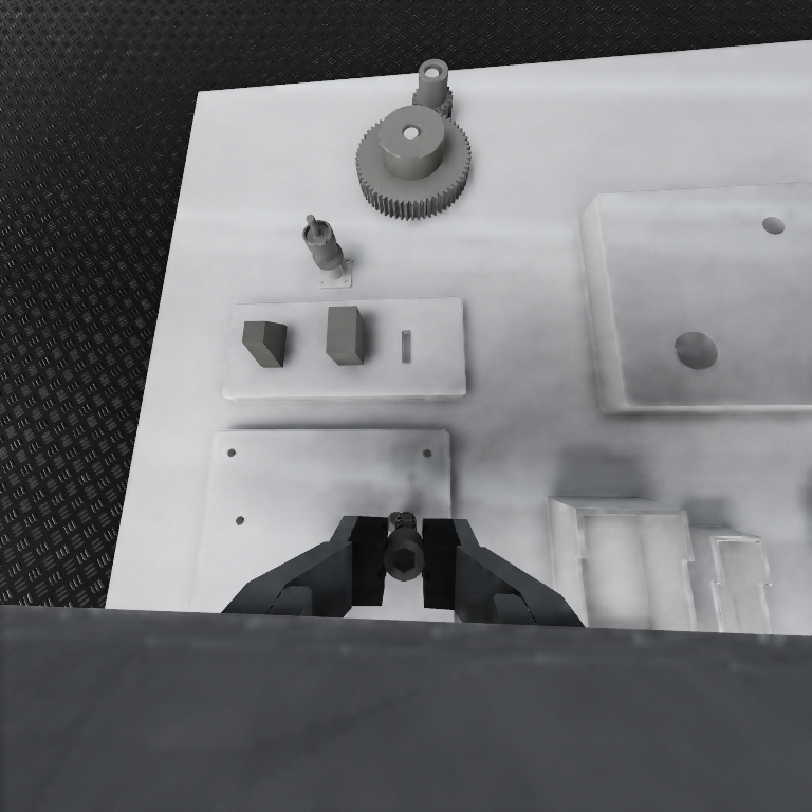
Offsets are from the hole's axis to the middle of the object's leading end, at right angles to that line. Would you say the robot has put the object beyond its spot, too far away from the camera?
No
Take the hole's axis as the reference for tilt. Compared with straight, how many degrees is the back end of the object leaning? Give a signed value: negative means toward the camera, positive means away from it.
+6°
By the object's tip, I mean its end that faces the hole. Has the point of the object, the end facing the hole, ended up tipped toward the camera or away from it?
Toward the camera
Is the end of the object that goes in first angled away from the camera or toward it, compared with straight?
toward
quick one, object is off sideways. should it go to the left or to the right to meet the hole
to the left
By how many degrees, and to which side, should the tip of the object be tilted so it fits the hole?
4° to the right
